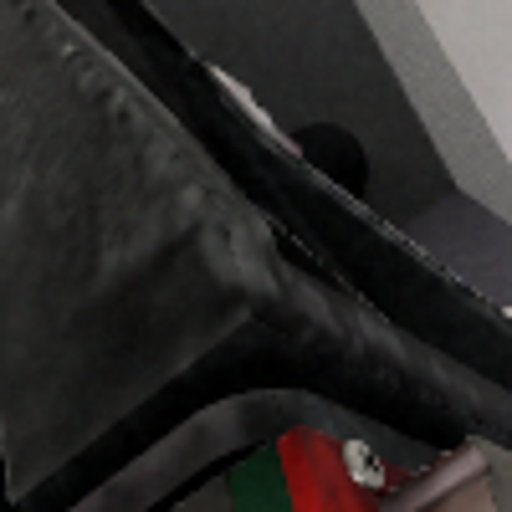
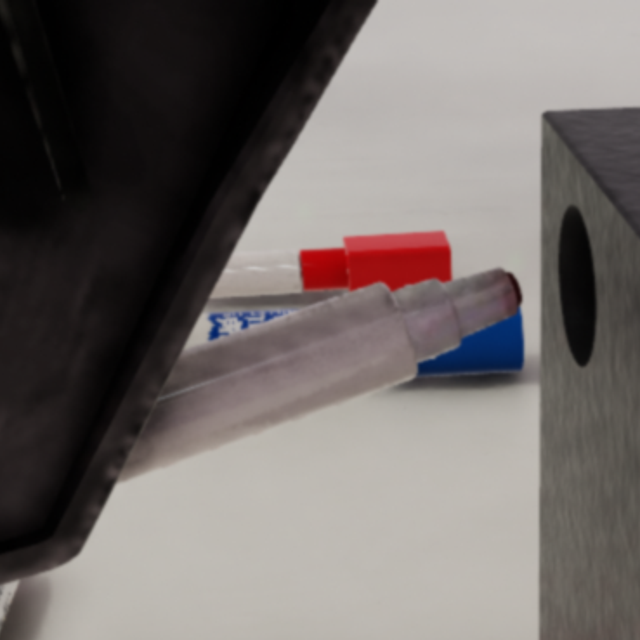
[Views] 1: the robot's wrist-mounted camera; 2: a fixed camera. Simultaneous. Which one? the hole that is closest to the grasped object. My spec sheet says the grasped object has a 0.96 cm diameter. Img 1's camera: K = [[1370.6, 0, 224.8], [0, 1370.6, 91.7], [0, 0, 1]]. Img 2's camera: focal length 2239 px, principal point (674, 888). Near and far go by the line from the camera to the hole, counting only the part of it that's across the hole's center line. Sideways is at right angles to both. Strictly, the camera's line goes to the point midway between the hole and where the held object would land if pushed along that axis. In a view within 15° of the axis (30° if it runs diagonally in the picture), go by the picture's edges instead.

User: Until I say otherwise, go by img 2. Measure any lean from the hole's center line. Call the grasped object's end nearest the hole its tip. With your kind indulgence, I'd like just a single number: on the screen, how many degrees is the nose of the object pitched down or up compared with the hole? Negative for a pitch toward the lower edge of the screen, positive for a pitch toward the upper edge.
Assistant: +15°

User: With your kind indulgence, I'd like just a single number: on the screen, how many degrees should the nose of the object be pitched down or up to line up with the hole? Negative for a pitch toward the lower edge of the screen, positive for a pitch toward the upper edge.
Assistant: -15°

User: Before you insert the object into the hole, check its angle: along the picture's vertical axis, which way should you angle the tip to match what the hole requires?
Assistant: Down
